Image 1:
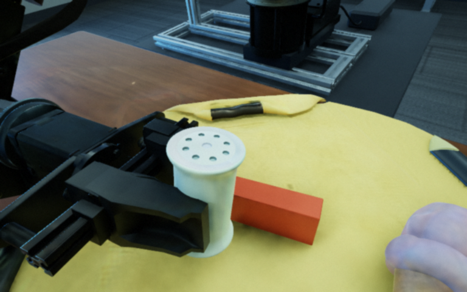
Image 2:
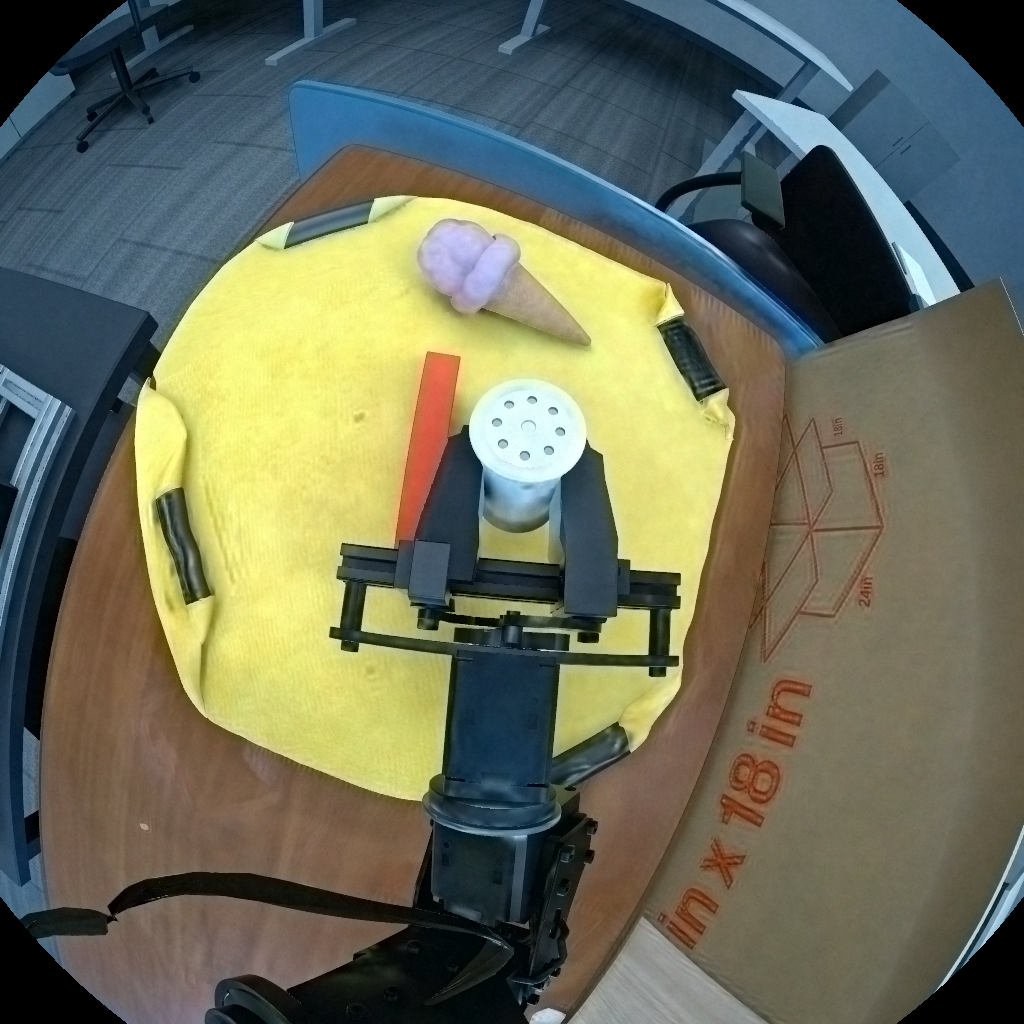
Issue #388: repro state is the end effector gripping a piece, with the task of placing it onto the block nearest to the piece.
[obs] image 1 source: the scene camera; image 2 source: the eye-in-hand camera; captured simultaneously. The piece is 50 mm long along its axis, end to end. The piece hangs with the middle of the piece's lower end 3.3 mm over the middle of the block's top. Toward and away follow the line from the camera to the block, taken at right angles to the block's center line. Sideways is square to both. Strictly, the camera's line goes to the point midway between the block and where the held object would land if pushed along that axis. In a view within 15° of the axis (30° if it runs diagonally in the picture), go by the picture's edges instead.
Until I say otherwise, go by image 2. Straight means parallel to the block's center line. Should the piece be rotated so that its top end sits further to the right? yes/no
yes

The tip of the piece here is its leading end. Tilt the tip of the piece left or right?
Left

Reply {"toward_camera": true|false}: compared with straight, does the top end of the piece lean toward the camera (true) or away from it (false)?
{"toward_camera": false}
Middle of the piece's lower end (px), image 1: (202, 230)
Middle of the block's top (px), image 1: (242, 186)
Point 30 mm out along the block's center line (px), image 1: (239, 148)
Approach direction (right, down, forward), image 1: [0.07, 0.73, 0.68]
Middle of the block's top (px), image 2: (425, 459)
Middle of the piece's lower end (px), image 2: (517, 492)
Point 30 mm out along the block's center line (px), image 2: (429, 430)
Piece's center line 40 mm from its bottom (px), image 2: (525, 443)
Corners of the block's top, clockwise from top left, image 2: (426, 349), (461, 355), (429, 585), (389, 580)
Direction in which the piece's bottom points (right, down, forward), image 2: [-0.05, 0.29, 0.96]
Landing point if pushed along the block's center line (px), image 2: (515, 494)
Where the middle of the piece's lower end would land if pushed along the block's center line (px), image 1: (203, 233)
